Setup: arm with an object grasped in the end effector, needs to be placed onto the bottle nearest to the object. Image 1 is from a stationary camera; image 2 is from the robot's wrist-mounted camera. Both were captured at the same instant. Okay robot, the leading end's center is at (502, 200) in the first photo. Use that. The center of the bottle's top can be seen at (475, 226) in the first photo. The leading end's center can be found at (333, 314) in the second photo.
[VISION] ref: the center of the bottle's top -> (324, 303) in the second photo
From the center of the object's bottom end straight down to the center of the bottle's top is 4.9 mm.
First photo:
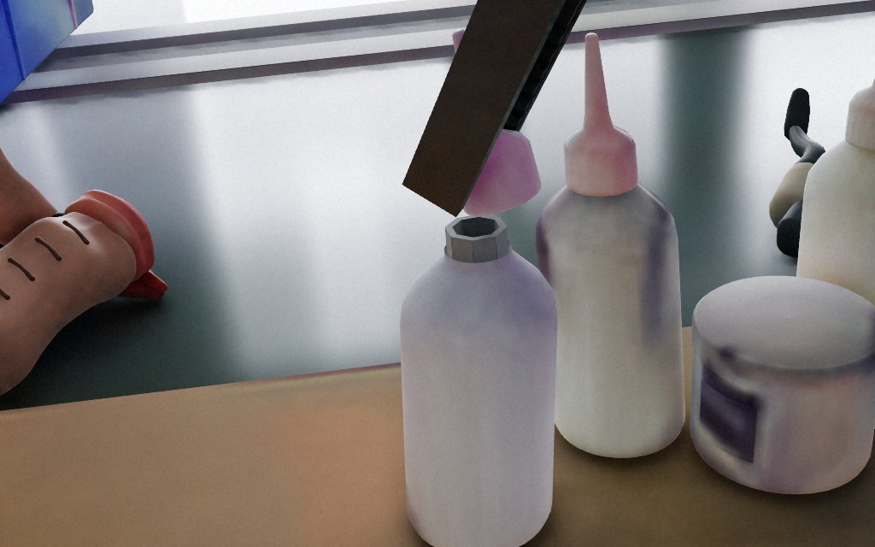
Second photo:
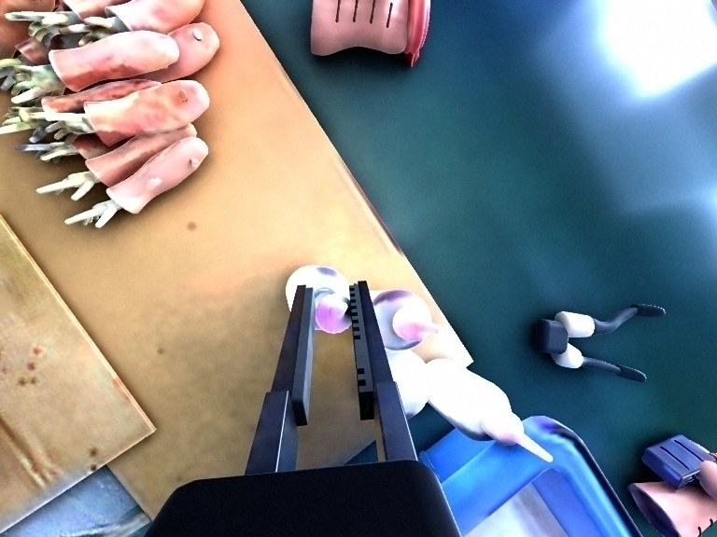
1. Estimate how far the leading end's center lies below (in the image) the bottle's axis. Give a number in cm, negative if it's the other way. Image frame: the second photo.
0.47
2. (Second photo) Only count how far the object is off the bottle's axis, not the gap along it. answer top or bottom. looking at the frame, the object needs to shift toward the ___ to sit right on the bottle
top
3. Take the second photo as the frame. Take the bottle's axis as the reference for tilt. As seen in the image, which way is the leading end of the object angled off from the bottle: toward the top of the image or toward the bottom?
bottom
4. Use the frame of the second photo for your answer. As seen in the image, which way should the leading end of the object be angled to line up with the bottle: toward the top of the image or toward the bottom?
top
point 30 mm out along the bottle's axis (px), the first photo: (465, 84)
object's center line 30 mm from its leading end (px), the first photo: (463, 56)
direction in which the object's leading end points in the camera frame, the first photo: [0.28, 0.90, 0.33]
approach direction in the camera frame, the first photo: [0.08, 0.88, 0.47]
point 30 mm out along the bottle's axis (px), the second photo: (327, 312)
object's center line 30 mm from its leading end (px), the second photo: (340, 307)
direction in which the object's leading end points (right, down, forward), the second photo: [-0.17, 0.23, 0.96]
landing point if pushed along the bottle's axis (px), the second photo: (332, 313)
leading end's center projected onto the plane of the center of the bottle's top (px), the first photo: (504, 222)
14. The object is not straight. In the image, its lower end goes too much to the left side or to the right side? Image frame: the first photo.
right
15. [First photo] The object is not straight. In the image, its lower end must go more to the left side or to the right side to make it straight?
left
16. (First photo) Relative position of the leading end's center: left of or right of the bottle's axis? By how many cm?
right, 0.59 cm
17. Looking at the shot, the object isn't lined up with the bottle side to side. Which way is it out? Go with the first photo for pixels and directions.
Right
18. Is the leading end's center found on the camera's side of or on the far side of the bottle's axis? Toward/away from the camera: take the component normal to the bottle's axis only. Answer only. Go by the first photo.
far side
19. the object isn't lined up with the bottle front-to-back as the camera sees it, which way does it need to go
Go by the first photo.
forward, toward the camera
